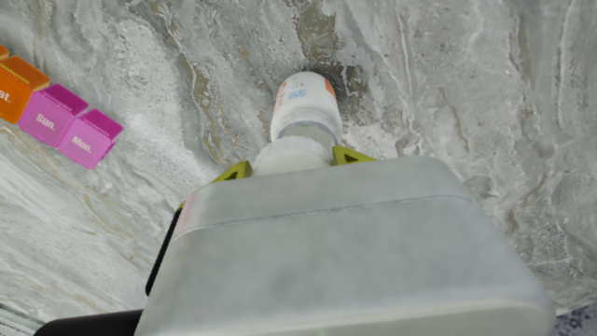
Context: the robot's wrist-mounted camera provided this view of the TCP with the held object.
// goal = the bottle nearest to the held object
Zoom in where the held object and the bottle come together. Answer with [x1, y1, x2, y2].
[200, 110, 370, 280]
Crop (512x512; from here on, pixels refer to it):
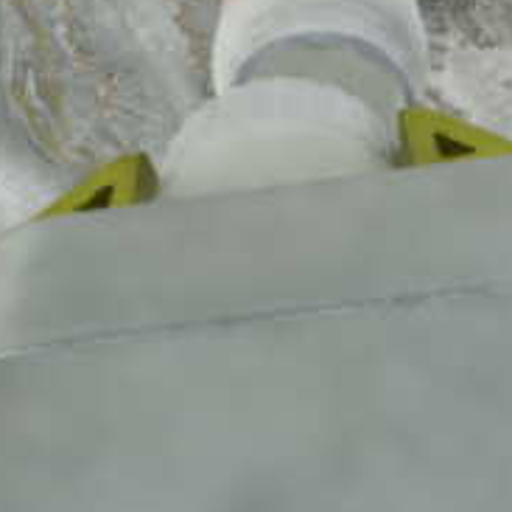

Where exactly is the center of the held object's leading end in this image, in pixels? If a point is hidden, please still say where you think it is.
(283, 194)

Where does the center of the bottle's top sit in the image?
(320, 122)

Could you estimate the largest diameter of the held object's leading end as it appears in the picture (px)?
248 px

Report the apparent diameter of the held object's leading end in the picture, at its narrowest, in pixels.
221 px

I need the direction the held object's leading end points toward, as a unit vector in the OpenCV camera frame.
[-0.02, -0.43, 0.90]

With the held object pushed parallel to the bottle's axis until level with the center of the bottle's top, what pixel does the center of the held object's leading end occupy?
(286, 138)

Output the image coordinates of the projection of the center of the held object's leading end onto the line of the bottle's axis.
(321, 177)

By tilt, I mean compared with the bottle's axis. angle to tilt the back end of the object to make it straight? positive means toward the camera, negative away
-7.2°

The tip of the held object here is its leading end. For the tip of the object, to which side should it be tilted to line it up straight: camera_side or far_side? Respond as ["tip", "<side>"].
["tip", "camera_side"]

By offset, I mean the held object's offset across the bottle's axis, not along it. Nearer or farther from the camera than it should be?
farther

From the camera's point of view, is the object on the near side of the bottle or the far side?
The far side.

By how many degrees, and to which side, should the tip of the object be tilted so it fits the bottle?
2.2° to the right

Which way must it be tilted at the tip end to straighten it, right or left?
right

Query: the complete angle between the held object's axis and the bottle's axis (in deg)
7.5 degrees
